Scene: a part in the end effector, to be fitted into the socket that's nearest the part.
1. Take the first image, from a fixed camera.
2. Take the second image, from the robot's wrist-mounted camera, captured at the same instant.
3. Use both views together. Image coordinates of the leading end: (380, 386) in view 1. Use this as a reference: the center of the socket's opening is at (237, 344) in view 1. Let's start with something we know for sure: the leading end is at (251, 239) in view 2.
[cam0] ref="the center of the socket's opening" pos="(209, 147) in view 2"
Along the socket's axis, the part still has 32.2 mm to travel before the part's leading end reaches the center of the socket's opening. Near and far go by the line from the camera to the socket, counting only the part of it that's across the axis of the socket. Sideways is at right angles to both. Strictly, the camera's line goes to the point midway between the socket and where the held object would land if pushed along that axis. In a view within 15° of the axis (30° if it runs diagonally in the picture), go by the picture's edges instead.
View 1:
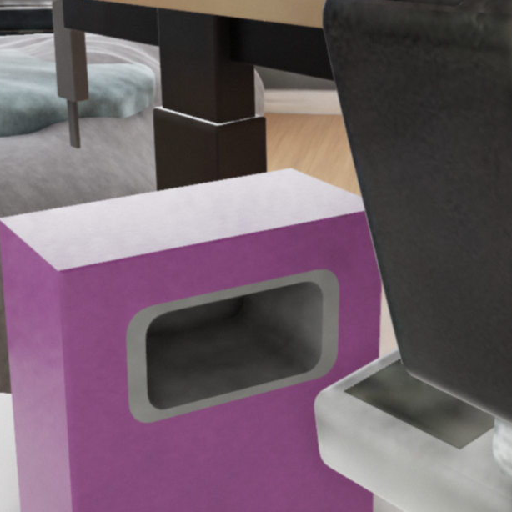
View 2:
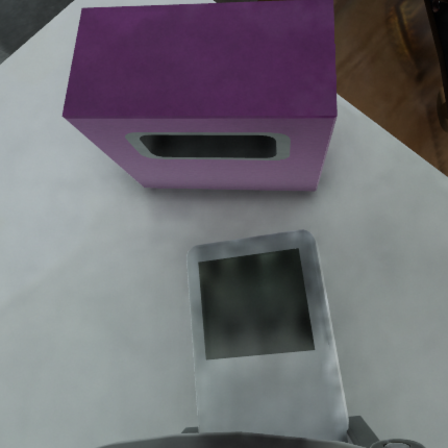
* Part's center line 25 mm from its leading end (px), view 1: (479, 433)
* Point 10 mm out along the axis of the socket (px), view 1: (260, 360)
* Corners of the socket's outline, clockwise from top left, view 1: (144, 317), (323, 277), (321, 368), (148, 413)
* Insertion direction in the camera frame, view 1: [-0.41, -0.25, 0.88]
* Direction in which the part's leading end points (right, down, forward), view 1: [-0.54, -0.21, 0.81]
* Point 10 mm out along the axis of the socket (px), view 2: (207, 174)
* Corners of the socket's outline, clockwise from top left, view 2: (135, 134), (275, 135), (276, 158), (154, 157)
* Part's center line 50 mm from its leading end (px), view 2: (272, 412)
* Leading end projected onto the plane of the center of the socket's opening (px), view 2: (254, 147)
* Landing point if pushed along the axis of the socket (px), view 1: (295, 330)

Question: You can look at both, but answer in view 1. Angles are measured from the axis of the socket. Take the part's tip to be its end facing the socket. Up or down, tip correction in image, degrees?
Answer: Up 7°

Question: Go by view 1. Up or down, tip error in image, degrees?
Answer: Down 7°

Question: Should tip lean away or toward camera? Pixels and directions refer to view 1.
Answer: away

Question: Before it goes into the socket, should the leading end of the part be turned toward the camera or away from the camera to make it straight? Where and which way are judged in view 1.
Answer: away

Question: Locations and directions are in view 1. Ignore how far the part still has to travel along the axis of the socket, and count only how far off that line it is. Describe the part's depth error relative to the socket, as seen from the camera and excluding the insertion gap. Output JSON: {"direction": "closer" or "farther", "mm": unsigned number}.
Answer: {"direction": "farther", "mm": 12}

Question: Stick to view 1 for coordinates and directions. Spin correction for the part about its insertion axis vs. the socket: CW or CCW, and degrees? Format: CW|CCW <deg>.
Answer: CW 8

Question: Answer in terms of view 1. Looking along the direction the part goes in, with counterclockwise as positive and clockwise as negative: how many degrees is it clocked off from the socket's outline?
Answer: 8°
